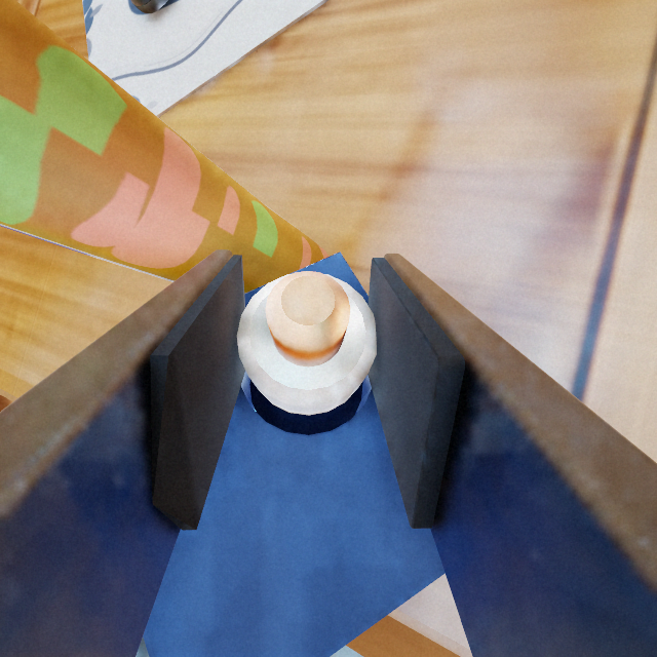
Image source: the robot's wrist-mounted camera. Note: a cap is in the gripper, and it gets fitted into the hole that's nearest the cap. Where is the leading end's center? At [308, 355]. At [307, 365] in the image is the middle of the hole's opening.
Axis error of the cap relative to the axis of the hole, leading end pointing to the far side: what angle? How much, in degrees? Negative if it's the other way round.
3
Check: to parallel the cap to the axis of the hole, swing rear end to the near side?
no
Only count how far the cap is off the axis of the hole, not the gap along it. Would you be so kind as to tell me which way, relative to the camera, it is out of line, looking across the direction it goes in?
Away from the camera
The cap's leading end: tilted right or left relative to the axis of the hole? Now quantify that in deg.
1° right
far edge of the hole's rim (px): [310, 303]
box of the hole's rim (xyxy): [239, 304, 374, 433]
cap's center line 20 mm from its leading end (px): [308, 330]
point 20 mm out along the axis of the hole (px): [309, 340]
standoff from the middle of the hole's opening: 3.9 mm
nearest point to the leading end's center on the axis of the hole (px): [308, 360]
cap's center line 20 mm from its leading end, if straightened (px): [309, 326]
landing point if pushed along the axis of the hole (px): [308, 359]
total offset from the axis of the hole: 1.6 mm
